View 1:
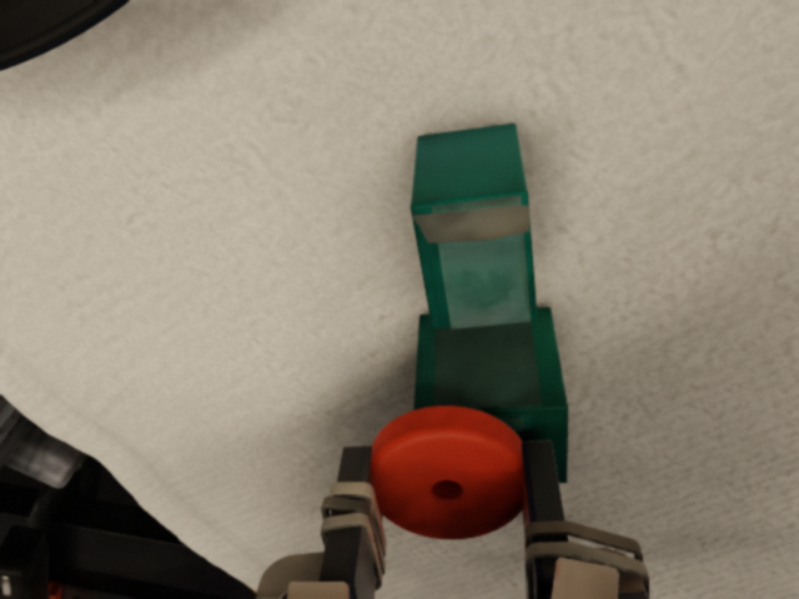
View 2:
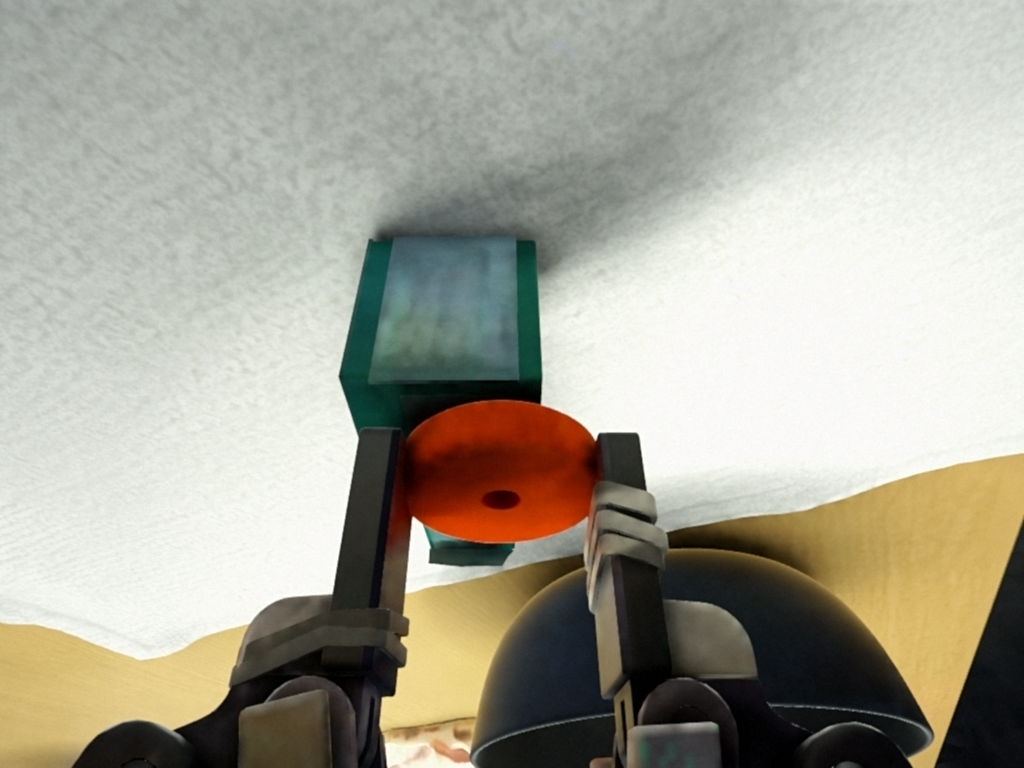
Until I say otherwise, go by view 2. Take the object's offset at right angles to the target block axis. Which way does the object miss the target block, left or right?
right

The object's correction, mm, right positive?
-10.3 mm

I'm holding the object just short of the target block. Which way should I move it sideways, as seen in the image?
Left.

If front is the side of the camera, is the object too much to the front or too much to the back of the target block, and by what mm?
Too much to the back, 2.9 mm.

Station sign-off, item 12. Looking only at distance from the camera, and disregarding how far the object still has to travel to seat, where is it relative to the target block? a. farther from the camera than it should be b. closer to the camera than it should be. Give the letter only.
a

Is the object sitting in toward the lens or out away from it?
out
